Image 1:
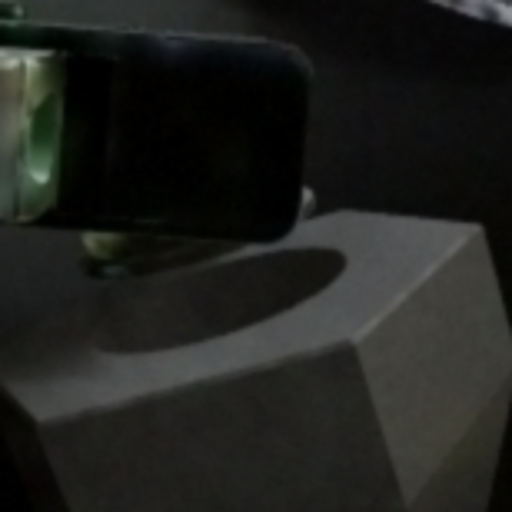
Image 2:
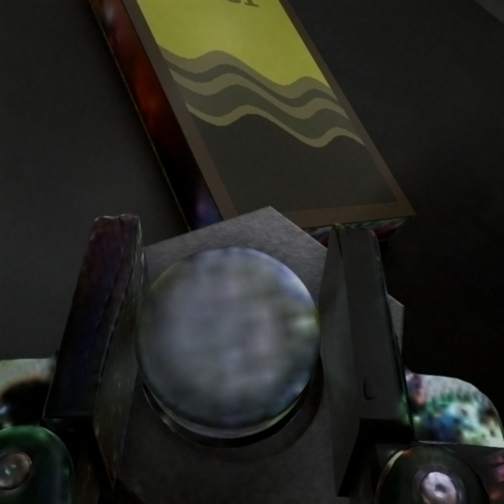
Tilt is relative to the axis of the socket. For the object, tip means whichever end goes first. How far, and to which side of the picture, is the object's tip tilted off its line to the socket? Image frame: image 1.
2° to the left
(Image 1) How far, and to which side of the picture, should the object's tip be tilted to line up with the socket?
2° to the right
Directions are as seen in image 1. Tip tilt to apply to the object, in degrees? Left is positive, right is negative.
-2°
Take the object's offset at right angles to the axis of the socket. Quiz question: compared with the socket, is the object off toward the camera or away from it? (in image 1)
Away from it
